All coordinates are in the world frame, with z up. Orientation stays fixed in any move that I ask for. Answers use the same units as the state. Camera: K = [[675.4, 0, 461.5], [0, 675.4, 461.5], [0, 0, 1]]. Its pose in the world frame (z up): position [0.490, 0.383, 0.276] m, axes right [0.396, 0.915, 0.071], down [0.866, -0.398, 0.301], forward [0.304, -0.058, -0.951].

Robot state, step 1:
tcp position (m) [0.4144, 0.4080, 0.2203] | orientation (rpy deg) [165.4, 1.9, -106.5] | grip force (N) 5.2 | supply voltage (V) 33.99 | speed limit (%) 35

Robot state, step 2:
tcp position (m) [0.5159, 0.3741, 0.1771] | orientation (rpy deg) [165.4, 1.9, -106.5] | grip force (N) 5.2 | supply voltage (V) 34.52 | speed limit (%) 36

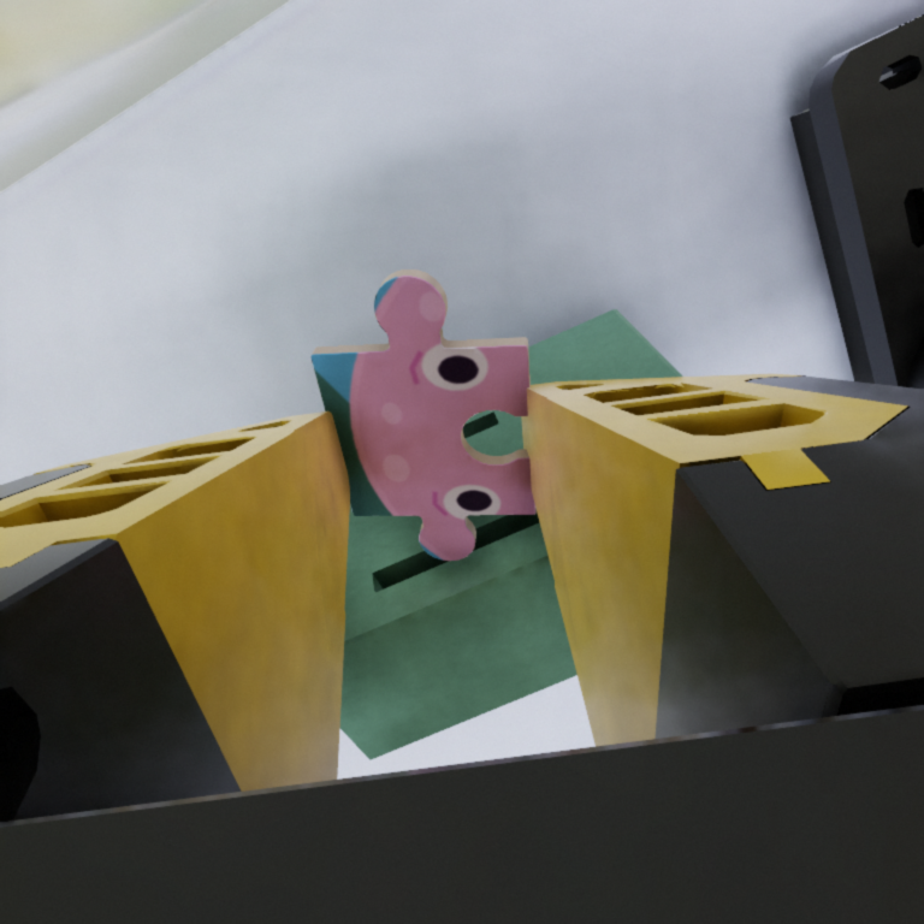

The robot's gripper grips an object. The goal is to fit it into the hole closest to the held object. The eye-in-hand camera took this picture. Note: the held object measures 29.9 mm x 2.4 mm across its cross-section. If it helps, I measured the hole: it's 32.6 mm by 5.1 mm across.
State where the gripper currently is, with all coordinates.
[0.5159, 0.3741, 0.1771]
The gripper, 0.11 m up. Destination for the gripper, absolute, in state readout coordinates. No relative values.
[0.5159, 0.3741, 0.2871]
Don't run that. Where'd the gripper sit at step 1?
[0.4144, 0.4080, 0.2203]
